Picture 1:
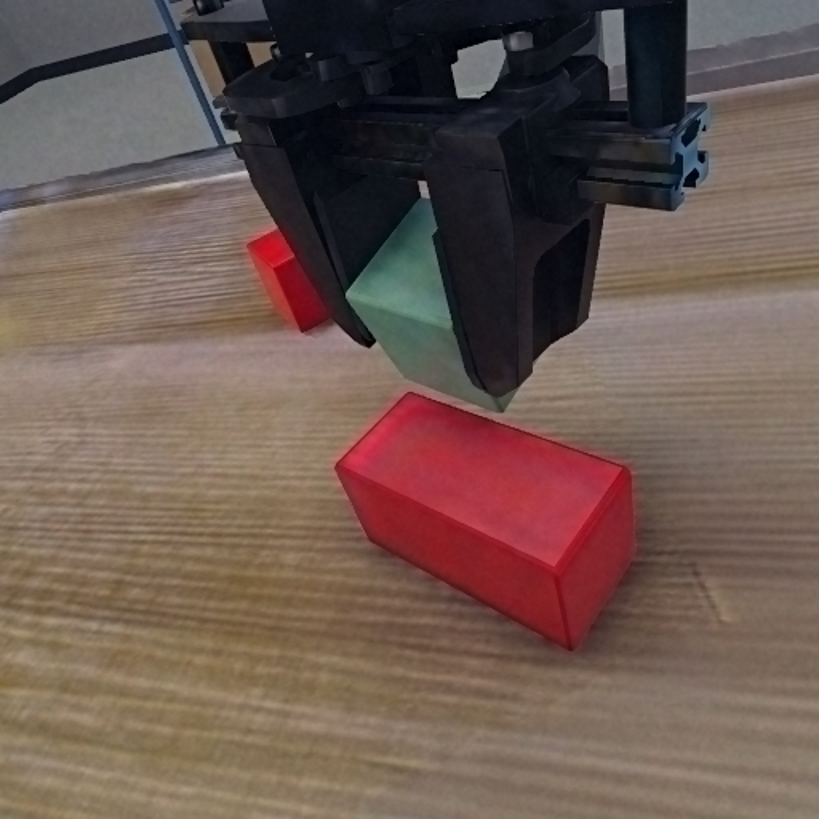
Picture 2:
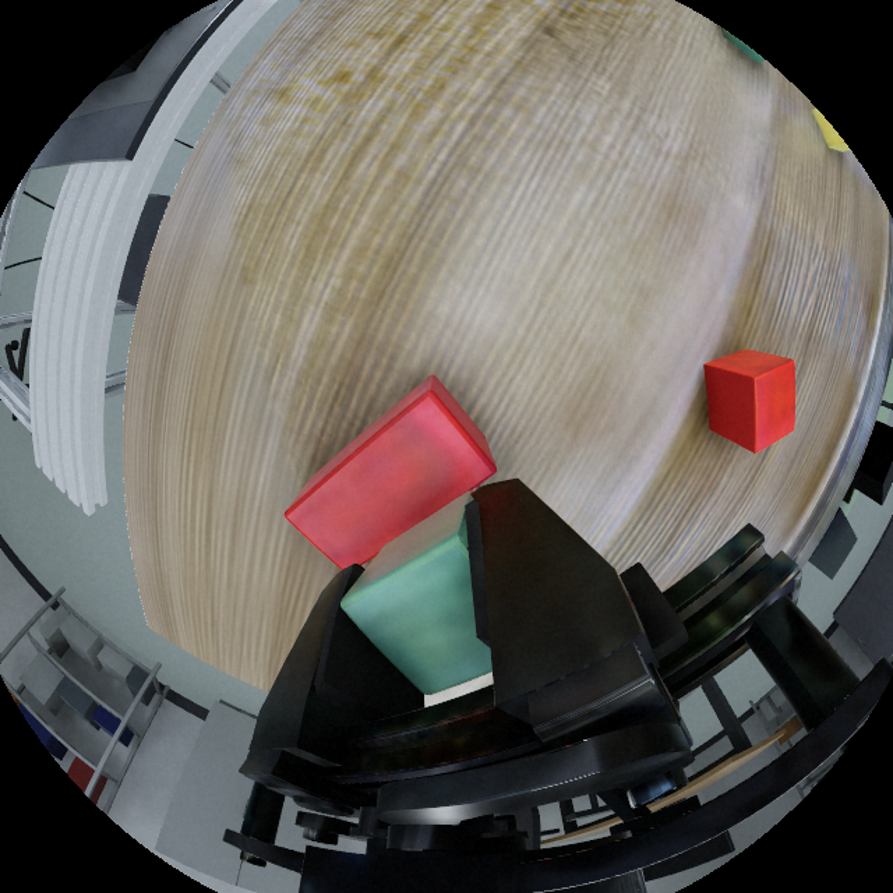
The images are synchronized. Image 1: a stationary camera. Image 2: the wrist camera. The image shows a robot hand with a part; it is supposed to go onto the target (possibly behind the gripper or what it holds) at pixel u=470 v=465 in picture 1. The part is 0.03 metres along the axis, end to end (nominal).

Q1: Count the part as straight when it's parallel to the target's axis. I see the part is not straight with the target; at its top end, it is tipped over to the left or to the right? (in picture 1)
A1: It is tipped to the left.

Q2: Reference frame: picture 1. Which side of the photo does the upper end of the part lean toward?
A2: The left.

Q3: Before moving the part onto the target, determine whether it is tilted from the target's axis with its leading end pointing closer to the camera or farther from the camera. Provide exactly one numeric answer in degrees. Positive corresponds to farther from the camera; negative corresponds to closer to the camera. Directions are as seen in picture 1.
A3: 11

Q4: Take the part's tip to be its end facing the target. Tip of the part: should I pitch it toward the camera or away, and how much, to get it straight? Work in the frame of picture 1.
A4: Toward, 11°

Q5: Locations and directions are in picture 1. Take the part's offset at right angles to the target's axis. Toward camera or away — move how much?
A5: 23 mm toward the camera.

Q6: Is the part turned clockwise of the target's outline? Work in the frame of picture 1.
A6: Yes.

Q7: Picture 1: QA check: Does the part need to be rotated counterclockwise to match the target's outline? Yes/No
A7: Yes

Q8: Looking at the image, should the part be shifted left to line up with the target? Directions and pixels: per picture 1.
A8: Yes

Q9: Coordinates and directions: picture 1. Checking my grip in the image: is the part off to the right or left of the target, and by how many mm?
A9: Right, 10 mm

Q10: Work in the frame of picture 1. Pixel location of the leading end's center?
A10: (484, 347)

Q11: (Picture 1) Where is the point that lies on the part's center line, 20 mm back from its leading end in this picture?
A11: (452, 289)

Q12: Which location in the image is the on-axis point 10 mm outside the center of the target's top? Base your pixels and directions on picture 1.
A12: (460, 433)

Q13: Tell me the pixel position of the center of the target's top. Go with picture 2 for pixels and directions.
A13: (380, 497)

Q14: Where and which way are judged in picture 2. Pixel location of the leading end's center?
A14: (458, 561)

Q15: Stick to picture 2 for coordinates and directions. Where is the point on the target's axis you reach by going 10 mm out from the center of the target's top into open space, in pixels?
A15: (374, 516)

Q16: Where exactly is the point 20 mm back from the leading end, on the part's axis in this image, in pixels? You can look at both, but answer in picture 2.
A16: (447, 602)

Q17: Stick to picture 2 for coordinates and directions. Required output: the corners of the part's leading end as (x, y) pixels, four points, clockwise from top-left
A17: (383, 544), (471, 487), (534, 574), (446, 621)

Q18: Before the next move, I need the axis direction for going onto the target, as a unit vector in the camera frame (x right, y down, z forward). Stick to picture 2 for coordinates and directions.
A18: [-0.01, -0.34, 0.94]

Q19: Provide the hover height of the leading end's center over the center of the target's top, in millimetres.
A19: 13

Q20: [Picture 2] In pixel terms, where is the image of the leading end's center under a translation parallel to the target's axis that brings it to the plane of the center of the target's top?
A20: (456, 533)

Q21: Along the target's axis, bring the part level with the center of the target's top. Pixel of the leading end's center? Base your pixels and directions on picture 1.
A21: (494, 390)

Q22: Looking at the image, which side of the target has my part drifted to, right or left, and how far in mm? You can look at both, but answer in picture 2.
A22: Right, 23 mm

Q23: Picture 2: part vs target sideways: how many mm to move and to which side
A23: 23 mm, left
